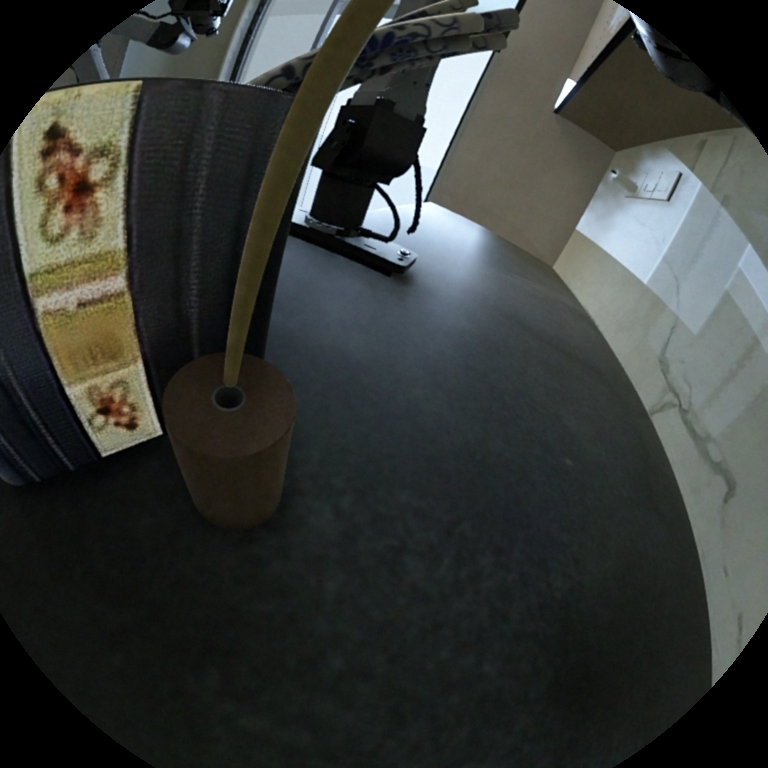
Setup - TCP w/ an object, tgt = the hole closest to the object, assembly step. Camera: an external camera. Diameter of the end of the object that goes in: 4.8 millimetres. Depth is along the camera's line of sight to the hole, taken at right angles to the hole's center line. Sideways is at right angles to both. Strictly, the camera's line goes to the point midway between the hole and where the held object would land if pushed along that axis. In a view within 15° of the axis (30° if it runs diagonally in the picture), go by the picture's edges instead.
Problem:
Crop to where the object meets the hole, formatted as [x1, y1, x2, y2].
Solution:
[150, 280, 310, 440]
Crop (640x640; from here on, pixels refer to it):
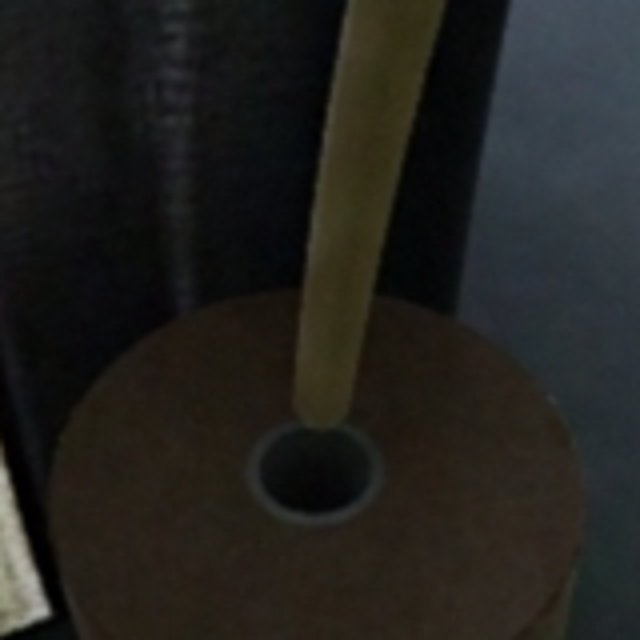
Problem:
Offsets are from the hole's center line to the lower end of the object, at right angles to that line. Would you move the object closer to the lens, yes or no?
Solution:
Yes
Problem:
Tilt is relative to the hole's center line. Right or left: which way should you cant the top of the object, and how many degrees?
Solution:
Left, 6 degrees
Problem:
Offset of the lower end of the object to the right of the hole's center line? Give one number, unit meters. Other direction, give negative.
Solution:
0.0003
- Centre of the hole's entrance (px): [315, 469]
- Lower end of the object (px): [319, 414]
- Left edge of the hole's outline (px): [258, 470]
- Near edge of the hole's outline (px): [317, 515]
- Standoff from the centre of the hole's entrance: 0.0031 m
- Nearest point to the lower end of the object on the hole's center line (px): [314, 437]
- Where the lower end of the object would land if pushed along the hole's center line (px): [320, 447]
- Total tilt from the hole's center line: 6°
